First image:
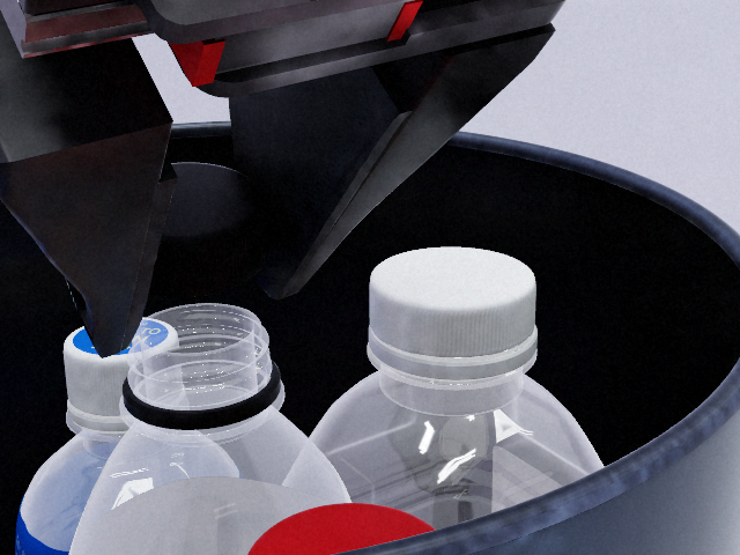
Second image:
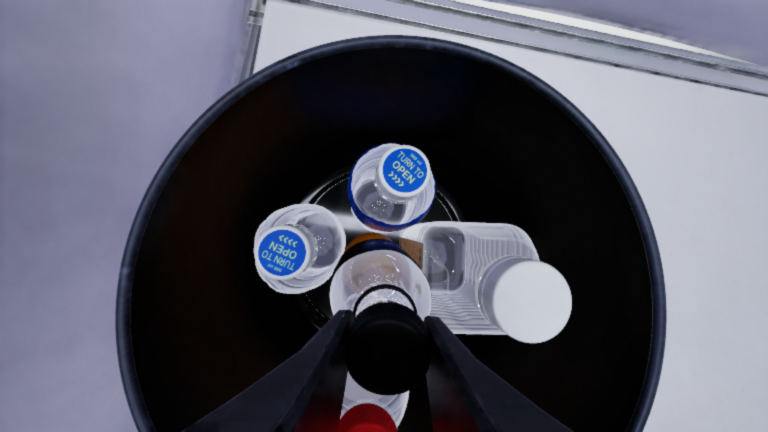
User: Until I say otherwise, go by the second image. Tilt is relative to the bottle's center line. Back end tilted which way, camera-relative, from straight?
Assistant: Away from the camera.
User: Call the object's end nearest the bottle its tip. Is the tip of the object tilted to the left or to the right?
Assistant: The tip is tilted to the right.
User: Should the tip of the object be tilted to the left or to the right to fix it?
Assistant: The tip should be tilted to the left.
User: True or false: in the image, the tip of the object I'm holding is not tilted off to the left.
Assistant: True
